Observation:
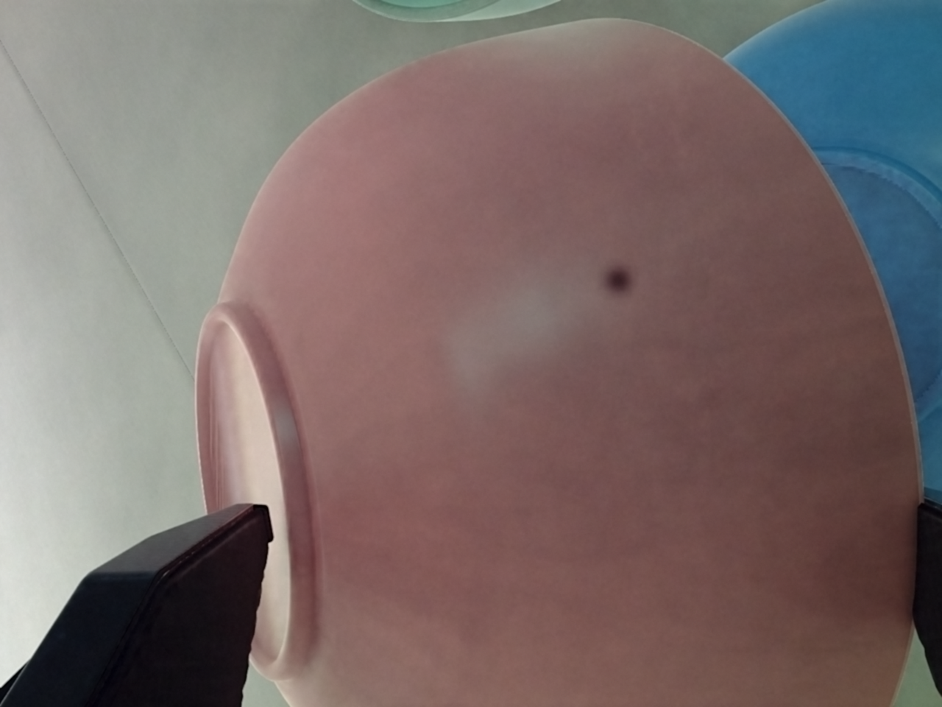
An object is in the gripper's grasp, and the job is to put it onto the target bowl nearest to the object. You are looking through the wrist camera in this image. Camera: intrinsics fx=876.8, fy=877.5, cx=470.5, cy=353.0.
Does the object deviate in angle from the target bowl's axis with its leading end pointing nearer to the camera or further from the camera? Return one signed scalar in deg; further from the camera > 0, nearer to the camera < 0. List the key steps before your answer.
If it were straight, the object would be seen about 35° from end-on
It's seen about 56° from end-on
Its back end leans 56 - 35 = 21° further from the camera, so its leading end points nearer to the camera
So: -21
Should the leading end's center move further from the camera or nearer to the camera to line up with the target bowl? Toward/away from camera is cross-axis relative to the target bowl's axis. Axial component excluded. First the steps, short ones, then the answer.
Leading end at (571, 429), target bowl at (807, 302)
Gap along the axis ≈ 31.2 mm
Pushed straight on, it lands at (659, 405)
Its miss has a component of 166.5 px further from the camera
Scale that way ≈ 5.02 px/mm
Offset = 166.5 / 5.02 = 33.2 mm
So: Nearer
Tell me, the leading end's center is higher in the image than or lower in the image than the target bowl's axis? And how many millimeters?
Lower, 13.1 mm
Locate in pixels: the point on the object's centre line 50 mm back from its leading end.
(290, 480)
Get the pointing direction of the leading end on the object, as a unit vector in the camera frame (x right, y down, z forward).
[0.88, -0.11, 0.47]
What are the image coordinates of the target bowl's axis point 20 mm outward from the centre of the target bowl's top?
(762, 308)
